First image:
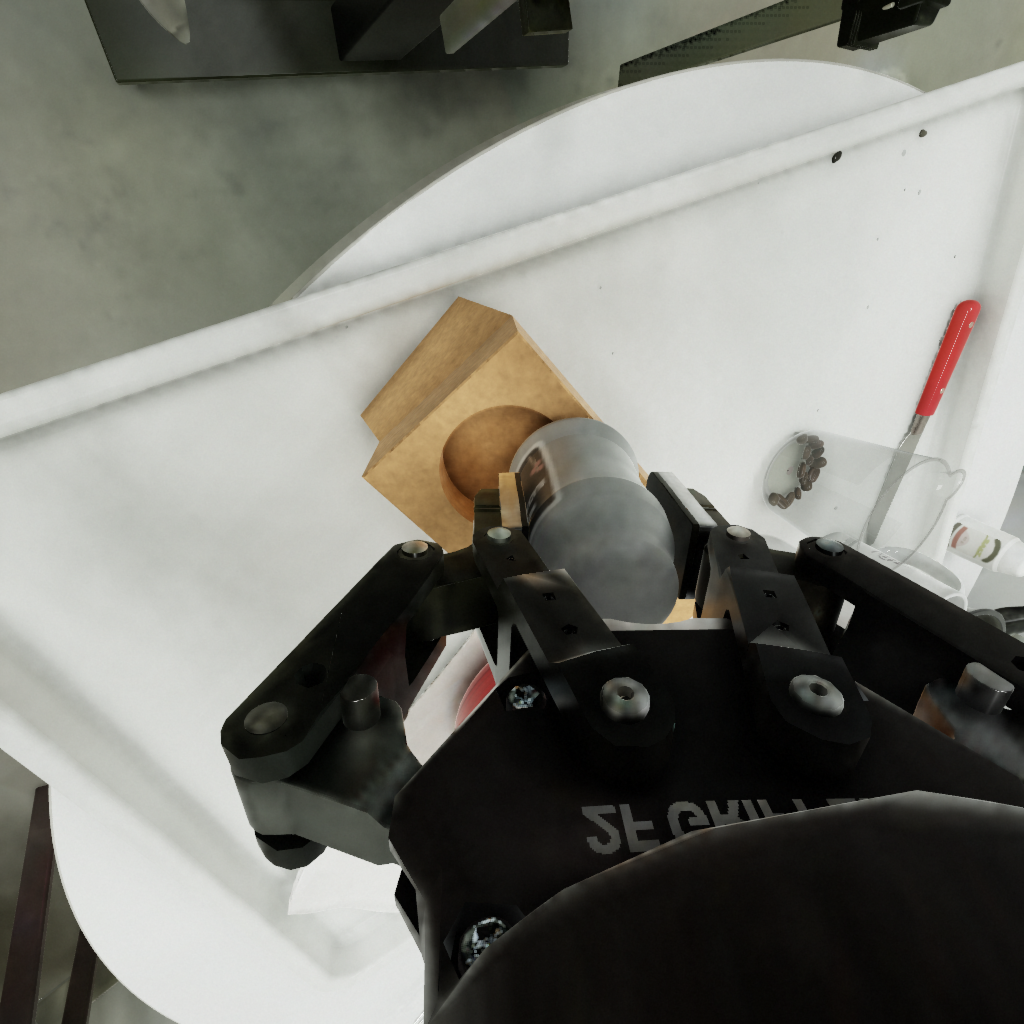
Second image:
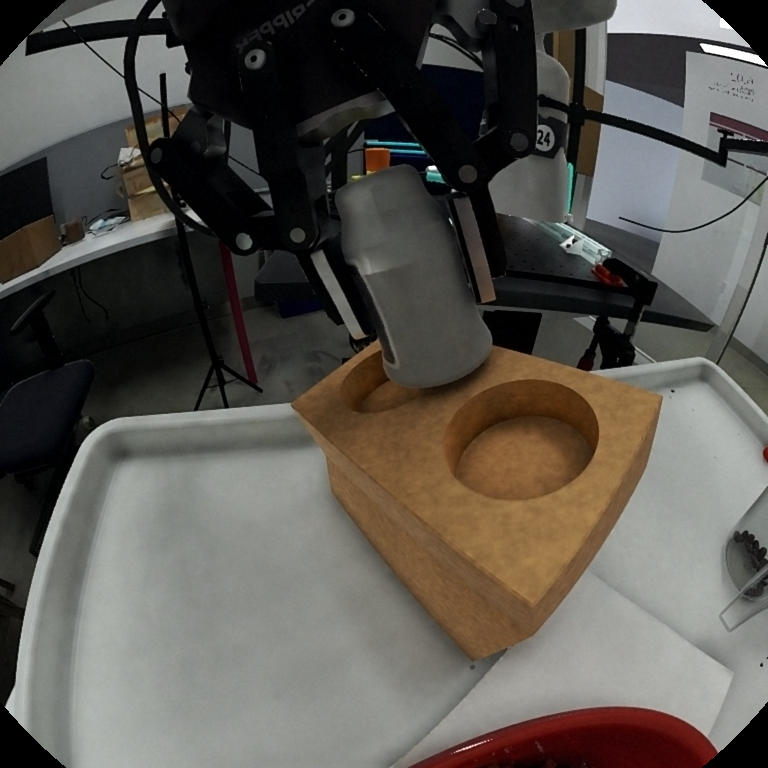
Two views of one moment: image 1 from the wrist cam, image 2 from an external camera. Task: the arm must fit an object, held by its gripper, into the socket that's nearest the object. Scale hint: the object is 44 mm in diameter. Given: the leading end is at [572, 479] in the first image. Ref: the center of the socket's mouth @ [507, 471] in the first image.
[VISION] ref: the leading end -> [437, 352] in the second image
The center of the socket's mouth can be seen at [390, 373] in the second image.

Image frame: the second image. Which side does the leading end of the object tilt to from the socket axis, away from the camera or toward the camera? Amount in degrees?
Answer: 0°

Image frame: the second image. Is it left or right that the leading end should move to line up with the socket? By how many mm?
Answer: 21 mm left

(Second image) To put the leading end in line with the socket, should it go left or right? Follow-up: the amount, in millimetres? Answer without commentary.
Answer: 21 mm left

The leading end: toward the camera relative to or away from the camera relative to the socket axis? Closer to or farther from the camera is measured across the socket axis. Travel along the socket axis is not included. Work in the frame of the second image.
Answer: Toward
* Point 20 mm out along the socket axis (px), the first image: [509, 496]
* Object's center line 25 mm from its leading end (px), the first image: [585, 512]
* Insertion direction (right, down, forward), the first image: [-0.04, -0.45, 0.89]
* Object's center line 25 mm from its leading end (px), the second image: [418, 296]
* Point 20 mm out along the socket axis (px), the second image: [371, 333]
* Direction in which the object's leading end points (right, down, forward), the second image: [0.35, 0.77, 0.53]
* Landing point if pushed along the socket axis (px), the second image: [441, 361]
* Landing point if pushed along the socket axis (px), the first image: [570, 474]

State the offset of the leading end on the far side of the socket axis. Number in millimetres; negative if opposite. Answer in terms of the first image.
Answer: 6

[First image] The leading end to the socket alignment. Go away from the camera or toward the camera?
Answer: Toward

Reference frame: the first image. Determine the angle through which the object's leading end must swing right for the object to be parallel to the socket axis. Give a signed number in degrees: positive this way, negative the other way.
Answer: 1
